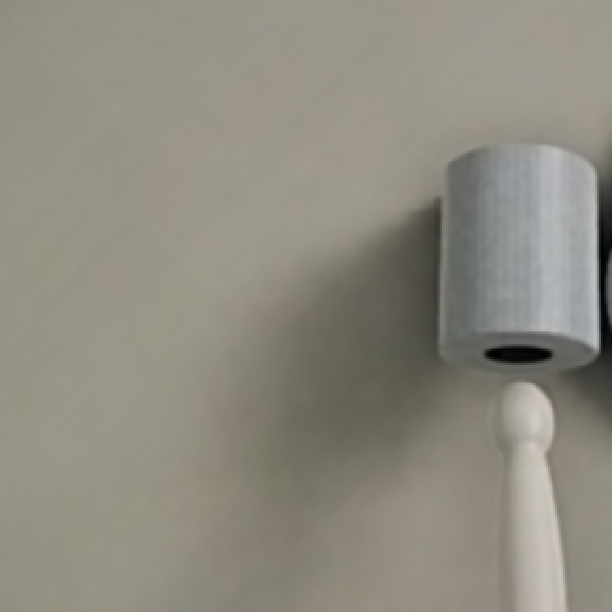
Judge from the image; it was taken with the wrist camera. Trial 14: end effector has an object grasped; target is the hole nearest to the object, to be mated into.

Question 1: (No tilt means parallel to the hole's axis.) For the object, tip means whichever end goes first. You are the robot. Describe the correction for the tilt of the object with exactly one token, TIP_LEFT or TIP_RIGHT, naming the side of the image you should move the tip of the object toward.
TIP_RIGHT

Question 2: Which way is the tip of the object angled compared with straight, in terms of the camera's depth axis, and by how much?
Away from the camera, 16°

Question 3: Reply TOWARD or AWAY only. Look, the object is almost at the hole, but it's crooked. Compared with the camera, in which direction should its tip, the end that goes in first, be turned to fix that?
TOWARD

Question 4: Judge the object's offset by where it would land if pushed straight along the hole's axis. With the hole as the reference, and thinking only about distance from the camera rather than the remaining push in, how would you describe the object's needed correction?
Further from the camera
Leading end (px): (518, 384)
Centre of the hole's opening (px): (518, 354)
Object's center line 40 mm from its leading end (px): (528, 552)
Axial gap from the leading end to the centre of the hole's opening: 7.8 mm
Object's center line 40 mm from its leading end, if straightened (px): (517, 563)
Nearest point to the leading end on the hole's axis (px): (518, 387)
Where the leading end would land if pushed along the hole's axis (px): (518, 351)
